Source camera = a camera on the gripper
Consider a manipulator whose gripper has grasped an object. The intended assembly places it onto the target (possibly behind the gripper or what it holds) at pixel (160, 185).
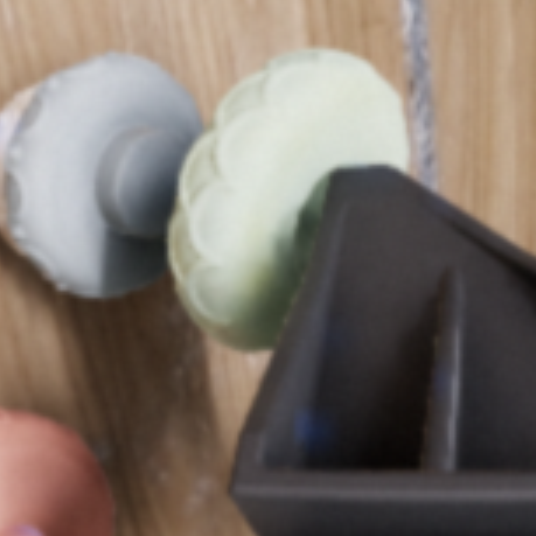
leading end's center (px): (270, 191)
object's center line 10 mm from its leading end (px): (305, 207)
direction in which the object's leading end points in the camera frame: [-0.76, -0.37, 0.54]
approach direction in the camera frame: [-0.77, -0.17, 0.62]
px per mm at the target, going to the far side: 3.1
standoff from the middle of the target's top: 29.6 mm
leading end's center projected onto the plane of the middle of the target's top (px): (178, 176)
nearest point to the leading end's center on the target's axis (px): (252, 201)

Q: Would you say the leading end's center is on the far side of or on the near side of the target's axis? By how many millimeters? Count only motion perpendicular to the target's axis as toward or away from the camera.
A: far side, 5.4 mm

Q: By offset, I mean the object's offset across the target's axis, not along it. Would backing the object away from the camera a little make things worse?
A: Yes

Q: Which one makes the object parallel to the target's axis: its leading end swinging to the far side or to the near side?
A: far side

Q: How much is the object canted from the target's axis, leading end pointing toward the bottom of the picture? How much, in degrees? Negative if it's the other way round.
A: -11.5

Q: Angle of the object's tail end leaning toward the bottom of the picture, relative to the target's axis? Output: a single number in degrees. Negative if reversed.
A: 11.5
